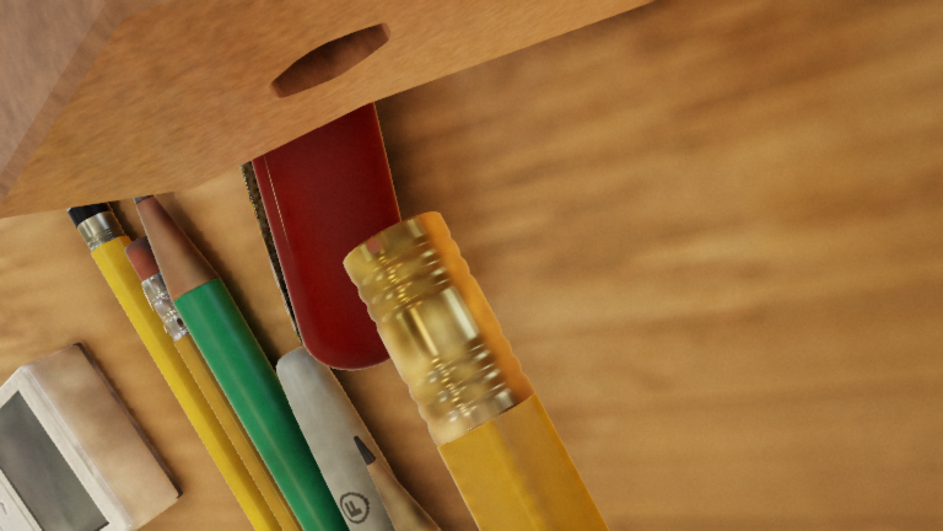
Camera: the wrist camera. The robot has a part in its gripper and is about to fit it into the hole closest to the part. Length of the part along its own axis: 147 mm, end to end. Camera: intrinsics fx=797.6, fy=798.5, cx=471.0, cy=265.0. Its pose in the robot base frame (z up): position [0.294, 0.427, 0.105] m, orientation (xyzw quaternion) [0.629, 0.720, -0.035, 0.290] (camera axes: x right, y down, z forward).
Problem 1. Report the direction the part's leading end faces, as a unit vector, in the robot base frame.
[-0.74, -0.65, -0.16]
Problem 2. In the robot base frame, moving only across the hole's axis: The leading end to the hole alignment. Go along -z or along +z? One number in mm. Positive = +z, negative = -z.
2.5
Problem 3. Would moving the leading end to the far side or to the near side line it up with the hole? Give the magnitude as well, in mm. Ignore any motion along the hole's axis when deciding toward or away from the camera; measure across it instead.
near side, 4.7 mm
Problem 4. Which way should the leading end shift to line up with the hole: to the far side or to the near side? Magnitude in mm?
near side, 4.7 mm
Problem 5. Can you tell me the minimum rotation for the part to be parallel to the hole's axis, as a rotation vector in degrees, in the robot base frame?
[-5, 8, -6]
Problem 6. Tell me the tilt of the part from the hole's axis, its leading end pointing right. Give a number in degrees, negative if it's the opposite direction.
1
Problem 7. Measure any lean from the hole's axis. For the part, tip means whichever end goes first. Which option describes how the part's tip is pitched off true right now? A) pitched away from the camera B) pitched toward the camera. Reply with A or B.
A
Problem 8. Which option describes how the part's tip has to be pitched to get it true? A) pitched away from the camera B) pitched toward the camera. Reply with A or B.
B
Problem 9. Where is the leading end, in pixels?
(390, 238)
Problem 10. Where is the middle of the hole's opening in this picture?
(331, 61)
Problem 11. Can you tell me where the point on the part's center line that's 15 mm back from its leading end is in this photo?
(497, 441)
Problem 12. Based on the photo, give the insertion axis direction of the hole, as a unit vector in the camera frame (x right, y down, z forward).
[-0.48, -0.88, -0.06]
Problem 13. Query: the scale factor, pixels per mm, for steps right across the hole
16.7
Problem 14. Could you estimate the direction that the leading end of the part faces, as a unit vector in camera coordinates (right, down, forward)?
[-0.47, -0.87, 0.12]
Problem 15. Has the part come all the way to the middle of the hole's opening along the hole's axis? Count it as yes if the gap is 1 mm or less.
no
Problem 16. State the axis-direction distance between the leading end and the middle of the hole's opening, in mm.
10.9 mm
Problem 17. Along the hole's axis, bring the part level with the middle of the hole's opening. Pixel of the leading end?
(310, 92)
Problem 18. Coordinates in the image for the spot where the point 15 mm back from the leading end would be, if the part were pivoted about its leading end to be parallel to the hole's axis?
(498, 432)
